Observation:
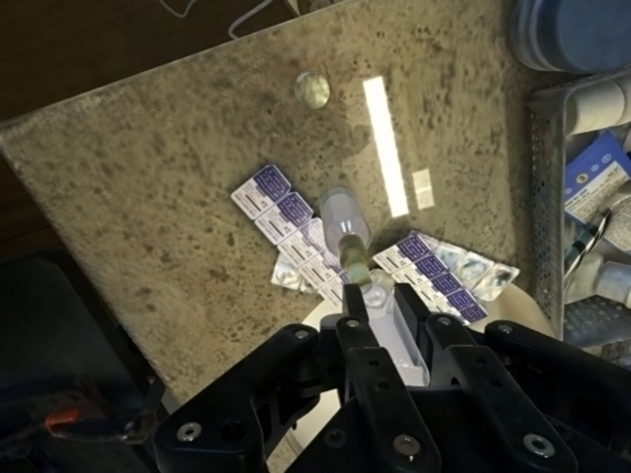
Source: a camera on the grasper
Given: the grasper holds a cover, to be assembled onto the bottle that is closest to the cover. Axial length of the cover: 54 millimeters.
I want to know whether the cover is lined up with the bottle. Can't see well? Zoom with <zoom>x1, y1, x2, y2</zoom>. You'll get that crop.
<zoom>290, 250, 430, 390</zoom>
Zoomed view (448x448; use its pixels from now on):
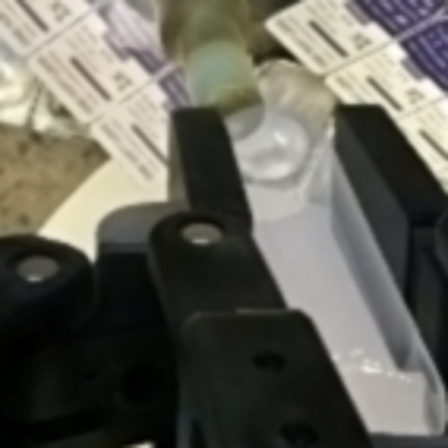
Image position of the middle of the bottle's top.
[231, 116]
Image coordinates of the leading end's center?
[265, 163]
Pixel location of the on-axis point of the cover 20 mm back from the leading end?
[292, 239]
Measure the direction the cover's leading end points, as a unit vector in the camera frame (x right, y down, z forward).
[-0.04, -0.35, 0.94]
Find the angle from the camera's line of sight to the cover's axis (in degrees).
33.1
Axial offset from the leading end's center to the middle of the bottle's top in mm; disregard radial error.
17.4 mm
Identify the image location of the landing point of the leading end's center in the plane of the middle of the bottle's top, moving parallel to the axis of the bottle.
[246, 102]
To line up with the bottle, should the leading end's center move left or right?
left
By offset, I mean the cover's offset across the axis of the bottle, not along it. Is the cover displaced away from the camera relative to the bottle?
No
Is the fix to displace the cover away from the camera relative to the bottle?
Yes
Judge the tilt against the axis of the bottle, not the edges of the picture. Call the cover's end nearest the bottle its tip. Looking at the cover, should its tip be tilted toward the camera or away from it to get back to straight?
toward
